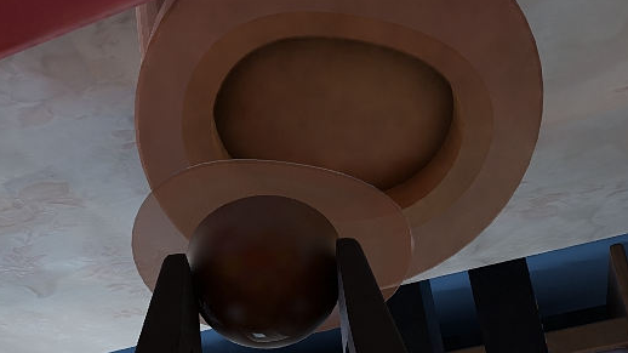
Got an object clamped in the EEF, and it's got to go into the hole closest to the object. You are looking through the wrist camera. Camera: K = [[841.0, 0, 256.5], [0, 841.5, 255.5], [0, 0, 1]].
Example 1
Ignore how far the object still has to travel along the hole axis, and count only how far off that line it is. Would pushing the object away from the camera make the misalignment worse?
Yes
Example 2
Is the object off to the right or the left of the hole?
It's off to the left.
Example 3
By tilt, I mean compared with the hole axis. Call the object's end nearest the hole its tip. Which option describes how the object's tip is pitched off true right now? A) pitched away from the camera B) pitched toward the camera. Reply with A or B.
B
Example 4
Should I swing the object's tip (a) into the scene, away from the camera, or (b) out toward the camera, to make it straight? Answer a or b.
a
